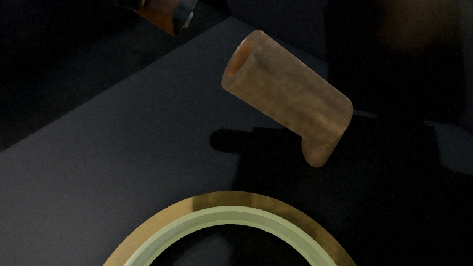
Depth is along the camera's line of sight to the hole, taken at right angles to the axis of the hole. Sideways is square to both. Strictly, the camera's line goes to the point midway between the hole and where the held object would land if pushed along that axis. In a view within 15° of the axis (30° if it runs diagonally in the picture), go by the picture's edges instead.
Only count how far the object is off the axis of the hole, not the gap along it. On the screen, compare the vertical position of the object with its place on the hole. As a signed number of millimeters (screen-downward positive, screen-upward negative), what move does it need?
+1 mm
